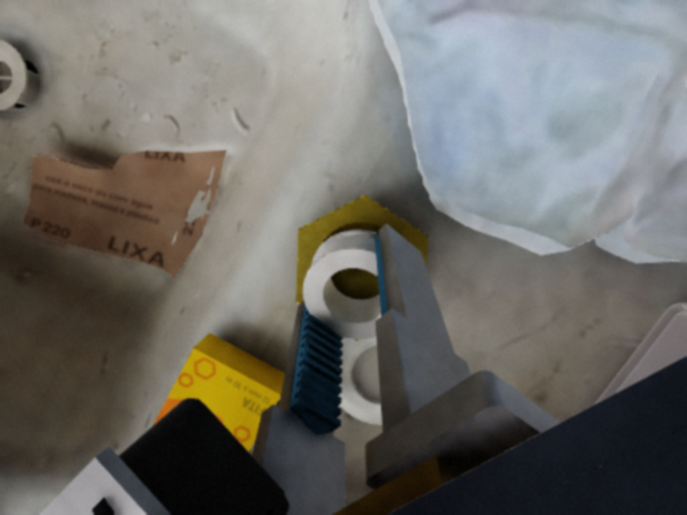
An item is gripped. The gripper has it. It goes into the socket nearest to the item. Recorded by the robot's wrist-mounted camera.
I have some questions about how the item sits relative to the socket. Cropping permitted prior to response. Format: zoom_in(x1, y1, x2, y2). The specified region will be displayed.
zoom_in(250, 180, 450, 380)
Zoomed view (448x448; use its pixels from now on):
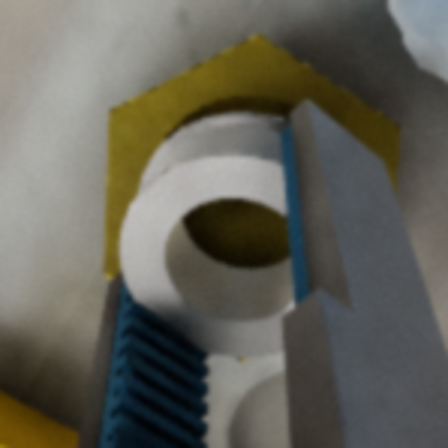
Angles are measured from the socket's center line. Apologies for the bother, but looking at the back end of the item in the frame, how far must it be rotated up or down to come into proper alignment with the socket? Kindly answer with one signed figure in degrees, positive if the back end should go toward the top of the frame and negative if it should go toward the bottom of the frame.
+19°
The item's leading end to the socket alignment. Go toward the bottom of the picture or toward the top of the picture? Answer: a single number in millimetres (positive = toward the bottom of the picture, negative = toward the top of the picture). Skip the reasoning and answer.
-0.2
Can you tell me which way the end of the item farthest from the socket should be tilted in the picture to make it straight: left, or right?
Right
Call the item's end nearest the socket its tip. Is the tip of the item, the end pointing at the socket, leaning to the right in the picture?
Yes
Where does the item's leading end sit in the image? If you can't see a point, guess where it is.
[246, 212]
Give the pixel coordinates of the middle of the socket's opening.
[249, 201]
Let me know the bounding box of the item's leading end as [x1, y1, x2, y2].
[139, 111, 357, 303]
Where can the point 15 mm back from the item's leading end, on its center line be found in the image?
[236, 260]
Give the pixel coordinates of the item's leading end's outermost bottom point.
[249, 303]
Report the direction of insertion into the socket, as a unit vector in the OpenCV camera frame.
[0.04, -0.14, 0.99]
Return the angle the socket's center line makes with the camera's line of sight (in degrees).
9 degrees
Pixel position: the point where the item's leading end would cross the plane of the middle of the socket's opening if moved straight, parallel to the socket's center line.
[246, 202]
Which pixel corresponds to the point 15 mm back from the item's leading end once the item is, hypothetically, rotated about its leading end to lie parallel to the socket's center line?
[245, 229]
